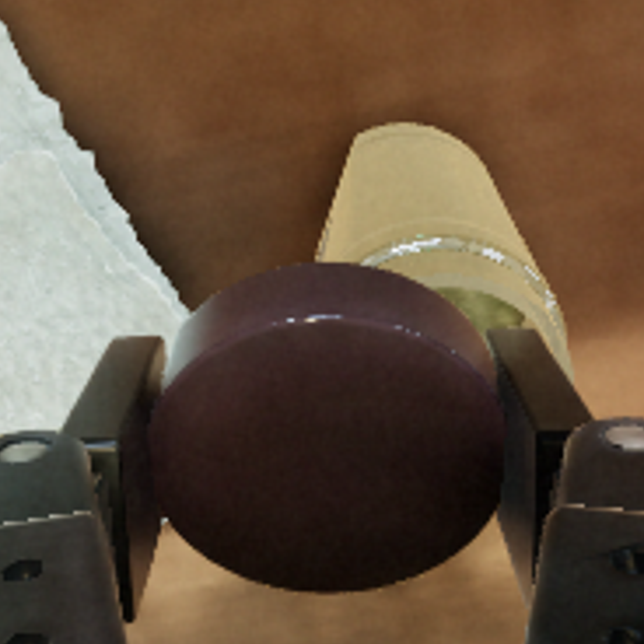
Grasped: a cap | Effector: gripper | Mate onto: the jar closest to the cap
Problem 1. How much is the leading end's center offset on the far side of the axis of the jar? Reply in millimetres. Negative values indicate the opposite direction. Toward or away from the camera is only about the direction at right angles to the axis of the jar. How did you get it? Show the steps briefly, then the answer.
Leading end at (326, 406), jar at (443, 394)
Gap along the axis ≈ 20.5 mm
Pushed straight on, it lands at (326, 340)
Its miss has a component of 66.4 px closer to the camera
Scale that way ≈ 6.11 px/mm
Offset = 66.4 / 6.11 = 10.9 mm
So: -10.9

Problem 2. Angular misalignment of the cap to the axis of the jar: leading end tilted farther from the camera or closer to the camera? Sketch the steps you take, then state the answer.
If it were straight, the cap would be seen about 28° from end-on
It's seen about 39° from end-on
Its rear end leans 39 - 28 = 11° farther from the camera, so its leading end points closer to the camera
So: Closer

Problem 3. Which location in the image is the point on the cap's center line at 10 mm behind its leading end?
(327, 458)

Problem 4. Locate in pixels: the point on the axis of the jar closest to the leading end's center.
(458, 467)
